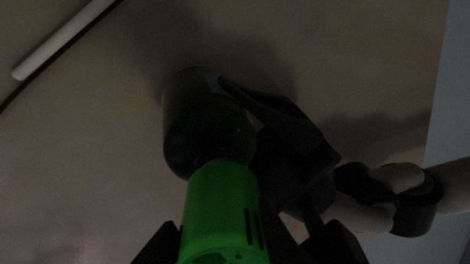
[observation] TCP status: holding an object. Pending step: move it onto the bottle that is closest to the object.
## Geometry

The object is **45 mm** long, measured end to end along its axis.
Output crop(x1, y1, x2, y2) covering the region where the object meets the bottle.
crop(160, 80, 340, 260)
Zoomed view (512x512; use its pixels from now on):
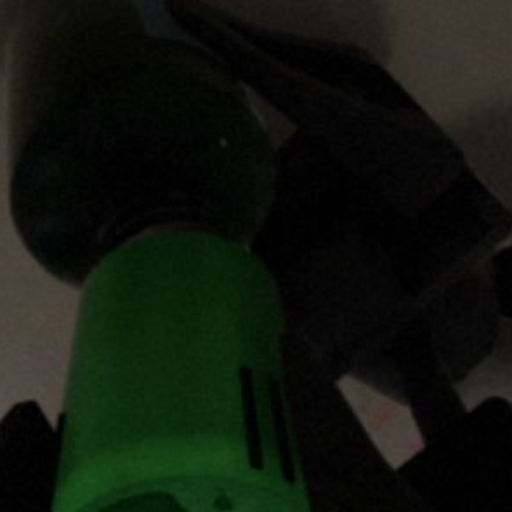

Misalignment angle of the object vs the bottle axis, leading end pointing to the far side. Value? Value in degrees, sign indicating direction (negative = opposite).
6

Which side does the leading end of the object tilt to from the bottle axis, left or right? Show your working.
Leading end at (179, 311)
30 mm back along its center line: (182, 457)
If it were straight, that would be at (220, 460)
The difference has a component of 35.9 px left
At about 6.94 px/mm, that's 35.9 / 6.94 = 5.2 mm
Its tail end leans asin(5.2 / 30) = 10° that way, so its leading end points right
Answer: right

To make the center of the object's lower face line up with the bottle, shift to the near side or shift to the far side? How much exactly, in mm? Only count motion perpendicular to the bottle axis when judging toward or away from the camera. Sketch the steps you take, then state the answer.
Leading end at (179, 311), bottle at (171, 276)
Gap along the axis ≈ 10.9 mm
Pushed straight on, it lands at (168, 270)
Its miss has a component of 5.9 px to the near side
Scale that way ≈ 3.74 px/mm
Offset = 5.9 / 3.74 = 1.6 mm
Answer: far side, 1.6 mm

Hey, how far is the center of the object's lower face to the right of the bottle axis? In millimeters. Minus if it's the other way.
-0.3

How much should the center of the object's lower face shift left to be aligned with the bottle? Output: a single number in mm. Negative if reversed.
-0.3
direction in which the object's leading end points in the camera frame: [-0.06, -0.50, 0.87]
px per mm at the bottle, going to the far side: 3.7
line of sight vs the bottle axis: 45°
